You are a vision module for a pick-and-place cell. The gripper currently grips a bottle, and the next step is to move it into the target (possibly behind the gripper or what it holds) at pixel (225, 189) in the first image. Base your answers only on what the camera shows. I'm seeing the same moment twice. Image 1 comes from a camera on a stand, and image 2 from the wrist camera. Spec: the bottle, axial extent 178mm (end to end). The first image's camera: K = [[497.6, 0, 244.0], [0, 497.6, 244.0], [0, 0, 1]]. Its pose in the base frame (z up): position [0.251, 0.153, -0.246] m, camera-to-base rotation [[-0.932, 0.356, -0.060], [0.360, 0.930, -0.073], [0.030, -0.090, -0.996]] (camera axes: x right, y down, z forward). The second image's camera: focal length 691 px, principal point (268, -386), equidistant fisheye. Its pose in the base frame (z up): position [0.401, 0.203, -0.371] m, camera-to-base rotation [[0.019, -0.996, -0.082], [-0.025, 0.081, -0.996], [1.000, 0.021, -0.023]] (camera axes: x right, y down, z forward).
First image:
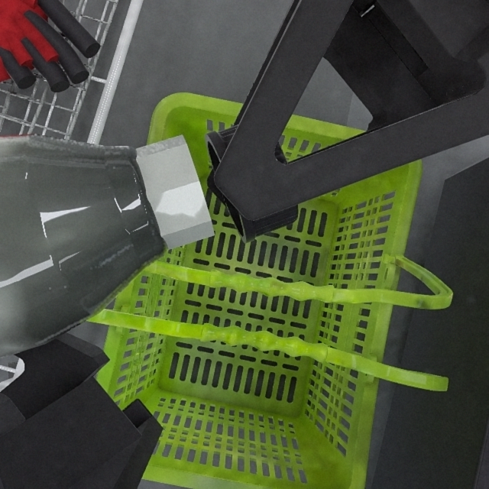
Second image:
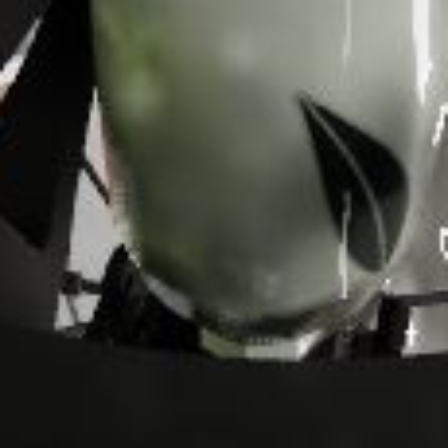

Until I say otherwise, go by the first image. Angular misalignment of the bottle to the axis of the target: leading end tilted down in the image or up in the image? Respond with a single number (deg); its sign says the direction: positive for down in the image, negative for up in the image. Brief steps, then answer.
Leading end at (199, 185)
30 mm back along its center line: (85, 220)
If it were straight, that would be at (87, 226)
The difference has a component of 6.5 px up in the image
At about 4.0 px/mm, that's 6.5 / 4.0 = 1.6 mm
Its tail end leans asin(1.6 / 30) = 3° that way, so its leading end points down in the image
So: 3

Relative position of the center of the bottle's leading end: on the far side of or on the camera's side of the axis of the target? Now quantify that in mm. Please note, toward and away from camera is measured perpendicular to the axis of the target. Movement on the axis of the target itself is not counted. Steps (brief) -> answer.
The first image: leading end at (199, 185), target at (225, 189)
The second image: leading end at (257, 321), target at (207, 335)
Let g be the gap along the axis, d the offset away from the first image's camera, and s the offset downward in the first image
s ≈ -3.5 mm
In the first image it looks 6.1 mm out along the axis: 1.0 g + 0.08 d = 6.1
In the second image it looks 10.5 mm across the axis (right is positive): -0.95 d - 0.31 s = 10.5
Solving: g = 6.9 mm, d = -9.9 mm
So: 9.9 mm to the camera's side

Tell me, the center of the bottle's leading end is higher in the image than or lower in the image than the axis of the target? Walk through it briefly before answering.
Leading end at (199, 185), target at (225, 189)
Gap along the axis ≈ 6.9 mm
Pushed straight in, it lands at (224, 175)
Its miss has a component of 13.1 px up in the image
Scale that way ≈ 3.75 px/mm
Offset = 13.1 / 3.75 = 3.5 mm
So: higher
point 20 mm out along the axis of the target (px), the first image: (158, 214)
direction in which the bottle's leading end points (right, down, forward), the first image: [0.95, -0.30, 0.08]
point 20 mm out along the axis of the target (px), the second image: (206, 297)
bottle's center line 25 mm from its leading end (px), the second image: (261, 262)
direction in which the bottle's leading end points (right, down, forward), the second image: [-0.04, 1.00, 0.03]
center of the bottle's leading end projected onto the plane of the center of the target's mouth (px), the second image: (256, 333)
